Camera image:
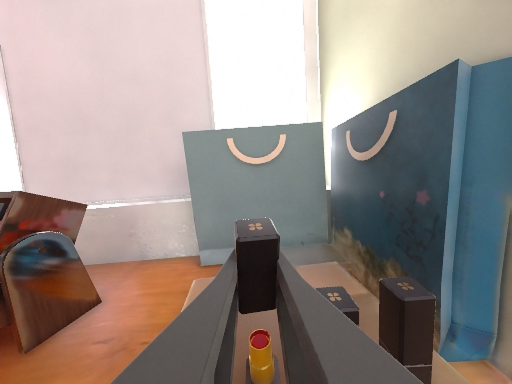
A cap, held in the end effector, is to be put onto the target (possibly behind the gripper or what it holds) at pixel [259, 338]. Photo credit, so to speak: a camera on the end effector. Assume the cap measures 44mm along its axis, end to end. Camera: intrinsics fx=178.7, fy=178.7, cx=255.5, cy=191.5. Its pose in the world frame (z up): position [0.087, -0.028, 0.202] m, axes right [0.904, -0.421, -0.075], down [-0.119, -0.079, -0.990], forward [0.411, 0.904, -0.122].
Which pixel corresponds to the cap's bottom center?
(255, 295)
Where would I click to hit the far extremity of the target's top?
(258, 329)
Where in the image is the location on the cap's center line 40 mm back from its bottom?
(255, 233)
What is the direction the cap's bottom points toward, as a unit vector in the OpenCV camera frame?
[0.01, 0.95, 0.30]
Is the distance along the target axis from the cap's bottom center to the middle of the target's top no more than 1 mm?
no
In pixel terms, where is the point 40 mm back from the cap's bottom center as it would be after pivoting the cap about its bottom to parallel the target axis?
(250, 227)
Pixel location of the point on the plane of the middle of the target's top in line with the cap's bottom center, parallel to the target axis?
(259, 339)
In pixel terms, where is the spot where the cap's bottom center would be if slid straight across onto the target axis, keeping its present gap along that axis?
(256, 294)
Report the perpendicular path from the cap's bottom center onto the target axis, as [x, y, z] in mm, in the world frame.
[0.3, 0.4, 0.0]
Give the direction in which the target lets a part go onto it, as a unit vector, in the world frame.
[0.00, 0.00, -1.00]
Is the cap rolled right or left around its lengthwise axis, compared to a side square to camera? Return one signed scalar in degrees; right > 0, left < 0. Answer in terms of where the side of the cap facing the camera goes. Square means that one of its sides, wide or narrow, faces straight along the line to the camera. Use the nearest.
8
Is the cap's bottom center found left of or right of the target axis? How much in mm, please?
left, 0.2 mm
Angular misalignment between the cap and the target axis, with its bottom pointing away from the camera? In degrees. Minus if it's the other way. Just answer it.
11
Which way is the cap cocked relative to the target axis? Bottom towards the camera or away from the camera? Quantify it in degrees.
away, 11°
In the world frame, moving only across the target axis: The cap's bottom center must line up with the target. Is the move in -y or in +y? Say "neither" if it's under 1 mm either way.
neither
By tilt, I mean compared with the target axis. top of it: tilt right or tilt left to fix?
left
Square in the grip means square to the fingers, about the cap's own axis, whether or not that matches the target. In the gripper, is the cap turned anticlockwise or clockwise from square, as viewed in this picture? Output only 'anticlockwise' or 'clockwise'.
anticlockwise
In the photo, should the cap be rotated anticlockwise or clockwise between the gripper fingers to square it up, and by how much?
It should be rotated 8° clockwise between the fingers.
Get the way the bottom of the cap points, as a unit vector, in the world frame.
[0.01, 0.19, -0.98]
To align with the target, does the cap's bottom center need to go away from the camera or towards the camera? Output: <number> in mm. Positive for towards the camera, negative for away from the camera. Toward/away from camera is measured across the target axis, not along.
-0.5
